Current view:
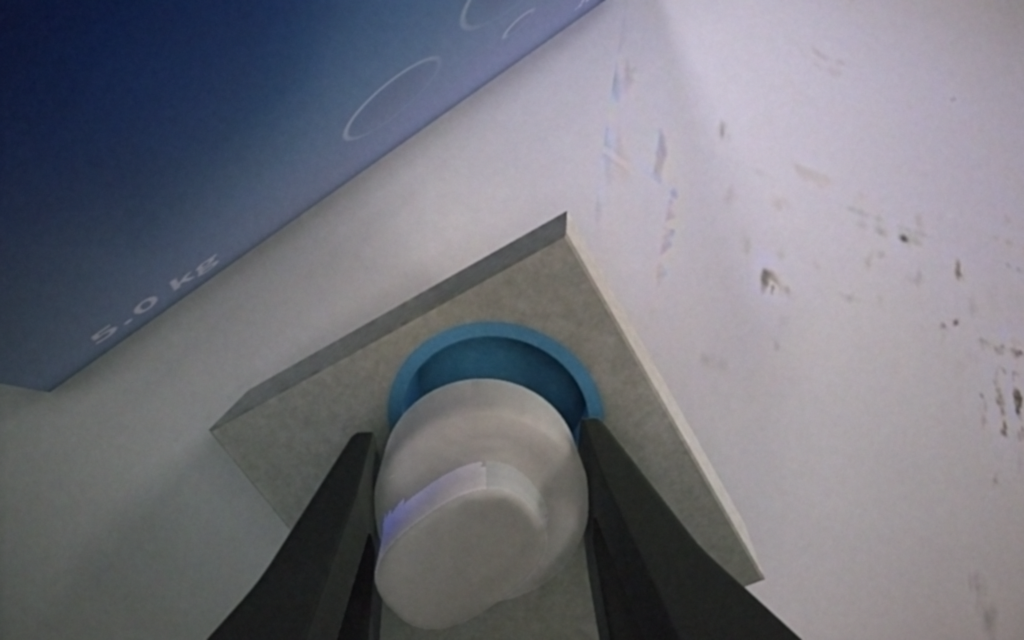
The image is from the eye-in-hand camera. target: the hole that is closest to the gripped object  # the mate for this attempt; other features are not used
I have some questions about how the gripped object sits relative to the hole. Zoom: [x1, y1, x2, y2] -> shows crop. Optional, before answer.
[310, 210, 740, 640]
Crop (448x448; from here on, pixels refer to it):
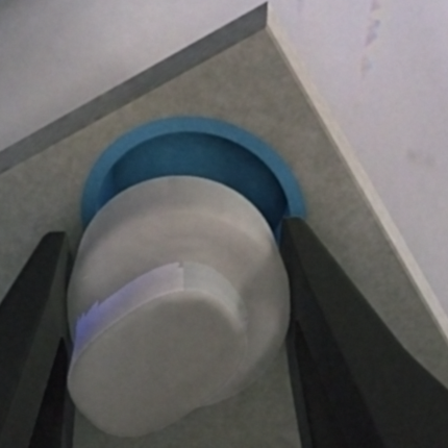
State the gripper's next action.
Swing the gripped object's tail end 6.9 degrees left and 8.4 degrees to the far side, pivoting on its leading end. Move the gripped object 2 mm to the near side. Then push it straight in.
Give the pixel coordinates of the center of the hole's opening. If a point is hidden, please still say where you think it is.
(192, 222)
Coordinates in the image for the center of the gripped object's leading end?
(178, 270)
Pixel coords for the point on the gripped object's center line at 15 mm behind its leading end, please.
(180, 318)
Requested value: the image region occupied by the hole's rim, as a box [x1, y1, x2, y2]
[95, 131, 290, 304]
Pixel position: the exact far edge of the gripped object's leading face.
(160, 358)
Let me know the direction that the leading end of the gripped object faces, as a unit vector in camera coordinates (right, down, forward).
[-0.06, -0.24, 0.97]
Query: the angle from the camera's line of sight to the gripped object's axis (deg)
26.7
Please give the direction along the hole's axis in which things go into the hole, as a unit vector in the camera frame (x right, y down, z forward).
[0.09, -0.36, 0.93]
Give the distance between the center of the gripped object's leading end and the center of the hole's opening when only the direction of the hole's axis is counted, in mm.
13
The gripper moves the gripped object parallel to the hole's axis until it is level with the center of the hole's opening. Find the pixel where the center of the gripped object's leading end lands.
(187, 231)
